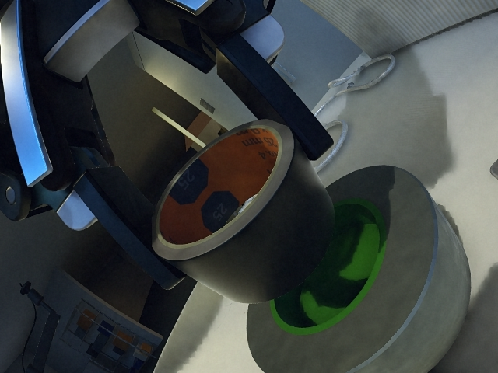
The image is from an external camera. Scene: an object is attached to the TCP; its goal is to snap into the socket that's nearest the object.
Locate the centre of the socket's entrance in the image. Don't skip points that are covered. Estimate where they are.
[320, 261]
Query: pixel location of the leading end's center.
[263, 232]
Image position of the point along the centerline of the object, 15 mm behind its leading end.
[235, 203]
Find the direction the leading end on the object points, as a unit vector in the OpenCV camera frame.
[0.55, 0.64, 0.54]
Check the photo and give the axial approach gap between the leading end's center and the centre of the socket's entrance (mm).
25.8
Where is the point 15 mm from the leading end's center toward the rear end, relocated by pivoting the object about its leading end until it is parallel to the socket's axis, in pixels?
[224, 205]
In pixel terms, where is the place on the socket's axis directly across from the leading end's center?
[265, 223]
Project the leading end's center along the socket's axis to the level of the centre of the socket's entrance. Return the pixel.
[319, 270]
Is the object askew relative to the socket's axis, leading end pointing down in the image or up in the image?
down
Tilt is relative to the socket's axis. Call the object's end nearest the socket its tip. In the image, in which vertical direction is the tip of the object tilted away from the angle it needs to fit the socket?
Down
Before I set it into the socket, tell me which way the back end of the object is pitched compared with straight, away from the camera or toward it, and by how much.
Toward the camera by 23°
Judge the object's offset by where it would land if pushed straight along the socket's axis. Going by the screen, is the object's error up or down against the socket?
The error is down on the screen.
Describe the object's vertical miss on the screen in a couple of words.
Too far down
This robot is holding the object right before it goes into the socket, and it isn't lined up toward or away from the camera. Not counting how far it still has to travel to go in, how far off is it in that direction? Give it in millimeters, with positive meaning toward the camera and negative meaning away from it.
+3.2 mm
